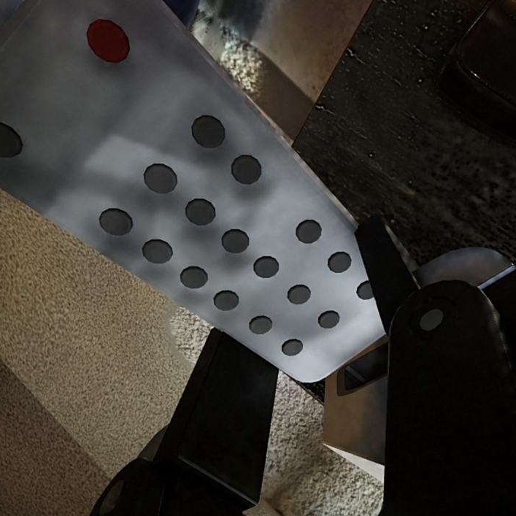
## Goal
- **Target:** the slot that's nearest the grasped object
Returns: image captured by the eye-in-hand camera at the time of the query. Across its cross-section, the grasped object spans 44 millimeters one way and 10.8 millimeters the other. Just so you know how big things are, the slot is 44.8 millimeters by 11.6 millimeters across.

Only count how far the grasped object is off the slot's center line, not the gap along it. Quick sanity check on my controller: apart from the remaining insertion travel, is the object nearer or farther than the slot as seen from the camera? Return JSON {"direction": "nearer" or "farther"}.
{"direction": "nearer"}
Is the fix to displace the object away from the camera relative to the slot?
Yes
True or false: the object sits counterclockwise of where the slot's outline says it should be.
True.
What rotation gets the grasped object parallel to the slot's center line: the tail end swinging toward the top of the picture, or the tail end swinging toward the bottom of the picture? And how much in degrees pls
0 degrees
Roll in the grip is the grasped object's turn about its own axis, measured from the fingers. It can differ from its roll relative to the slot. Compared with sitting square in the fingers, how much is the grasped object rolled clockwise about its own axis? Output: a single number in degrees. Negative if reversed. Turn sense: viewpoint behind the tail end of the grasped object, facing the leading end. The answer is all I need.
-6
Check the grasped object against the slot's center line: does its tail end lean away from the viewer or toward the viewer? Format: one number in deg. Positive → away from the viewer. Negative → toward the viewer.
-8
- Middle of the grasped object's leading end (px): (362, 338)
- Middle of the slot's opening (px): (392, 354)
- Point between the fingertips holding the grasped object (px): (311, 289)
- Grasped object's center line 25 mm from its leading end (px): (309, 293)
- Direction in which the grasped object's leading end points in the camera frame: [0.62, 0.63, 0.47]
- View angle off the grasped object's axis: 46 degrees
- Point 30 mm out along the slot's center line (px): (336, 305)
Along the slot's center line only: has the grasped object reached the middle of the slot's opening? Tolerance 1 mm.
No
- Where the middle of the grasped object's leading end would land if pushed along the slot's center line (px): (403, 374)
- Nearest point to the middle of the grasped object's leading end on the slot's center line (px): (353, 320)
